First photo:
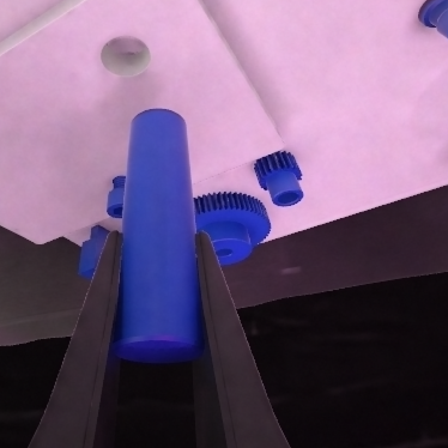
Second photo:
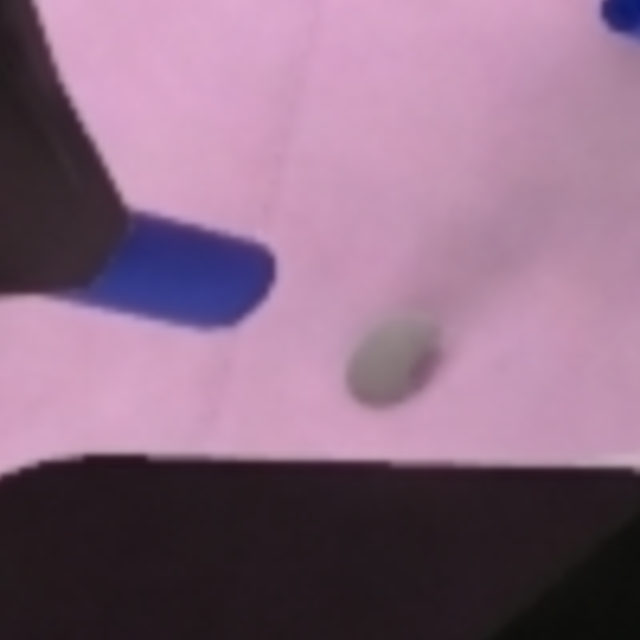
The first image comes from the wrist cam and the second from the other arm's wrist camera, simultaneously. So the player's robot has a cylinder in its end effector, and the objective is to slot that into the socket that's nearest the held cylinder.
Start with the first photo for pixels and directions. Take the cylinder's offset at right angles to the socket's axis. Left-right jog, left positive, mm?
9.7 mm
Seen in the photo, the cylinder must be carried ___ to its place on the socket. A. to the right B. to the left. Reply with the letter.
B
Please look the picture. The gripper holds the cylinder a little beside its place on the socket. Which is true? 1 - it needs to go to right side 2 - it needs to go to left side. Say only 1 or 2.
2
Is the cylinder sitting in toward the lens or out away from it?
out
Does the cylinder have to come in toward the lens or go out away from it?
in
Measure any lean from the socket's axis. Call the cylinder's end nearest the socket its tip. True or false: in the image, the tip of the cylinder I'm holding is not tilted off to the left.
True
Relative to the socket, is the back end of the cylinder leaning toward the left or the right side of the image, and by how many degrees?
Toward the left side, 3.3 degrees
